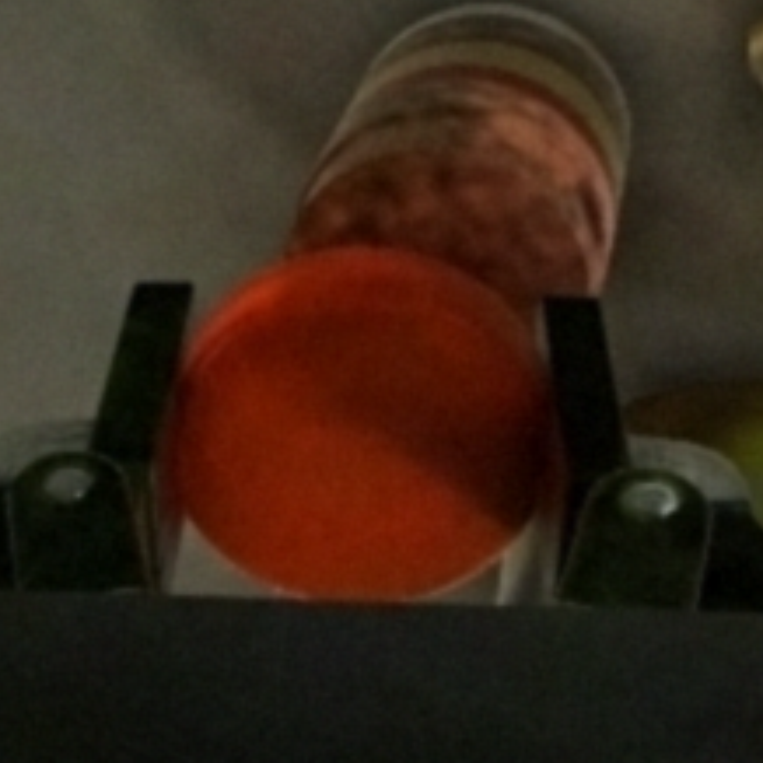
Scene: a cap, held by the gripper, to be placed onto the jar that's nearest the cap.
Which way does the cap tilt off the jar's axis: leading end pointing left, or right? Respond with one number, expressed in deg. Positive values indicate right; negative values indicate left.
-8
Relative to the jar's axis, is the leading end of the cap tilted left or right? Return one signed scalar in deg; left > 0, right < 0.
8
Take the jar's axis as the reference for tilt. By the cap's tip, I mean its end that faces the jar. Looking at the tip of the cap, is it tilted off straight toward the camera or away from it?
Away
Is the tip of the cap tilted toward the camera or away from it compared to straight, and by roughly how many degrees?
Away from the camera, 2°
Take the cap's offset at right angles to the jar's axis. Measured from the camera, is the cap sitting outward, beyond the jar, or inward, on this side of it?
Outward
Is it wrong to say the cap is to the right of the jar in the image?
Yes
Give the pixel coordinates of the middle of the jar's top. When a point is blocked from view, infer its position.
[432, 290]
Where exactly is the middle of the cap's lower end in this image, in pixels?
[362, 411]
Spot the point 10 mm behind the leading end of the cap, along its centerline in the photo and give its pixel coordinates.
[359, 461]
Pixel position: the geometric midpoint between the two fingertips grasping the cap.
[365, 350]
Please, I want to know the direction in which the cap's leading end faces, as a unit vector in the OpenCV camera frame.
[0.06, -0.54, 0.84]
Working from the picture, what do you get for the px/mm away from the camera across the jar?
6.7
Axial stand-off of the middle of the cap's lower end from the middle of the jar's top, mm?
27.2 mm
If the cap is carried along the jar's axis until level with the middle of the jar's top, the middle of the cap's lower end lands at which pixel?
[399, 293]
